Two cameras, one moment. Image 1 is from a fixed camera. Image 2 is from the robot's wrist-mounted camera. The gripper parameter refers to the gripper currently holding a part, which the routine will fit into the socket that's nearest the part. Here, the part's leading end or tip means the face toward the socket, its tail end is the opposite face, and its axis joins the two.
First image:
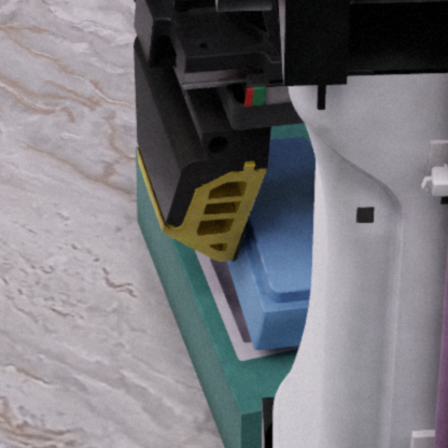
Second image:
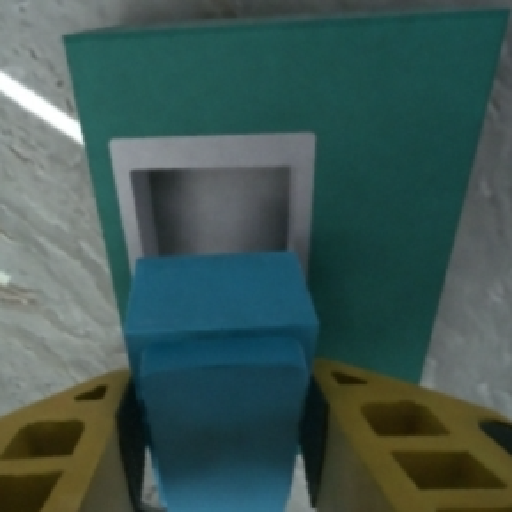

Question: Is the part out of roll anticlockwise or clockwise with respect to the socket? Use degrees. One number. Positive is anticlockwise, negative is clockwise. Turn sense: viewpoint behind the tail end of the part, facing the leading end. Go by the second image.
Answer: -2

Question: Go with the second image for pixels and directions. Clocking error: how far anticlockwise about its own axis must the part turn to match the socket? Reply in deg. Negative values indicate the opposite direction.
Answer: 2

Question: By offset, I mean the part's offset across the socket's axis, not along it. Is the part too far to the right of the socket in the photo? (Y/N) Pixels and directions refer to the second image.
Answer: Y

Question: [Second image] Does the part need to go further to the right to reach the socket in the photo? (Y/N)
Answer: N

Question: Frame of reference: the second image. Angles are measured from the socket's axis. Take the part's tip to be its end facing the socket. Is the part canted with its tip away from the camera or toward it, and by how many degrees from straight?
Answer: Tip toward the camera, 7°

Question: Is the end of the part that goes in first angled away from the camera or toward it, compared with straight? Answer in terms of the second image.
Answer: toward

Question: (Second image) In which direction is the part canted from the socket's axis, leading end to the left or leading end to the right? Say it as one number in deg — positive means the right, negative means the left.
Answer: -7

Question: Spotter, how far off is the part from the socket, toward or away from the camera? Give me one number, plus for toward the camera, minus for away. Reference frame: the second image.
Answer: -11.4 mm

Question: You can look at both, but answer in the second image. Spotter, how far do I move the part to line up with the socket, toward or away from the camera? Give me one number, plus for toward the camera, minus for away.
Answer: +11.4 mm

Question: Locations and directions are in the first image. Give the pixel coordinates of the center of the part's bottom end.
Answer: x=278, y=263

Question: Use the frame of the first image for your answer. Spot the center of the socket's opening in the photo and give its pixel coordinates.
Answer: x=267, y=256

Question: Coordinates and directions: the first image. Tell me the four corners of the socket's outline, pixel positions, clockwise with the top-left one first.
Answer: x=184, y=195, x=289, y=174, x=353, y=320, x=244, y=343

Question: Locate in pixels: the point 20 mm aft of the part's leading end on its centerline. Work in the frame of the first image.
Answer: x=288, y=221

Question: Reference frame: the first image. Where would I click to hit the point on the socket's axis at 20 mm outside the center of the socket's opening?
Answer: x=268, y=210

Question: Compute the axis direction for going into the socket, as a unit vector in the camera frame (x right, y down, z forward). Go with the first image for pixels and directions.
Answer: [-0.01, 0.71, 0.71]

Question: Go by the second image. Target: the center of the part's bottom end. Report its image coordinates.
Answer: x=219, y=357

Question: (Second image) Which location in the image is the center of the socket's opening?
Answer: x=219, y=297

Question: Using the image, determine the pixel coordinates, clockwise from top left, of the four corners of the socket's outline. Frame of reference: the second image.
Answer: x=129, y=169, x=296, y=165, x=287, y=395, x=164, y=391

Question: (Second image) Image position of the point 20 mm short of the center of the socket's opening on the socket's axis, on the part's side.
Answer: x=212, y=358

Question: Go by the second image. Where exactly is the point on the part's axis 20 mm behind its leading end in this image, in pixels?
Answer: x=224, y=439

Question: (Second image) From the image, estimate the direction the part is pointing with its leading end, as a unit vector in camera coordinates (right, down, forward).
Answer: [-0.03, -0.58, 0.81]

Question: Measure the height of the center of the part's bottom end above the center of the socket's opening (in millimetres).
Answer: 8.4 mm

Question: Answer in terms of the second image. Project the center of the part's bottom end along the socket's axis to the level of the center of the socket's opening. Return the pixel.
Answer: x=221, y=333

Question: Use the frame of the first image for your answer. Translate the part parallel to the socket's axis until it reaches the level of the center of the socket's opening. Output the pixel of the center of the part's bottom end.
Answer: x=278, y=282

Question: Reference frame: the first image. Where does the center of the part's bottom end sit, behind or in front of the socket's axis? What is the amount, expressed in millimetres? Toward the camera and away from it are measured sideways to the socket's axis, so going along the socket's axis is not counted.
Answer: In front, 10.9 mm

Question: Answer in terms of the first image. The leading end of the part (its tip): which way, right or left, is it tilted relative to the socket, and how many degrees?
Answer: Left, 8°
